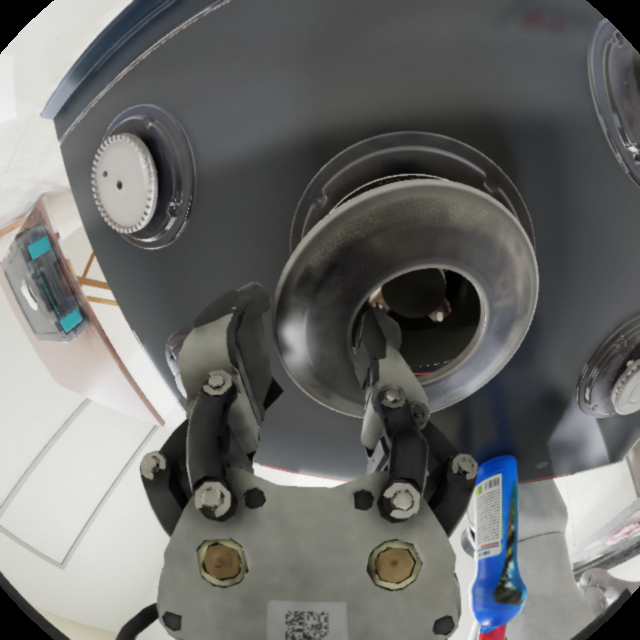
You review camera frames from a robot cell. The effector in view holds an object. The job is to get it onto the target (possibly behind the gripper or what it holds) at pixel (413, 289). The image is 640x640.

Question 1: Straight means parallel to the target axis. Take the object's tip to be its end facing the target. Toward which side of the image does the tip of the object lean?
Left
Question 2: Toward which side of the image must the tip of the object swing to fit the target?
Right
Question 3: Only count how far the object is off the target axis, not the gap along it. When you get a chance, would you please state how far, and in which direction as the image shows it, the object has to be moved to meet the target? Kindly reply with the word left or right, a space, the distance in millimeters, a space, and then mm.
left 2.7 mm
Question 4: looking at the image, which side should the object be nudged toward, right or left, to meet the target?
left
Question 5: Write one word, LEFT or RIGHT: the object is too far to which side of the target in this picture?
RIGHT
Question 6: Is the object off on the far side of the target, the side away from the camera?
No
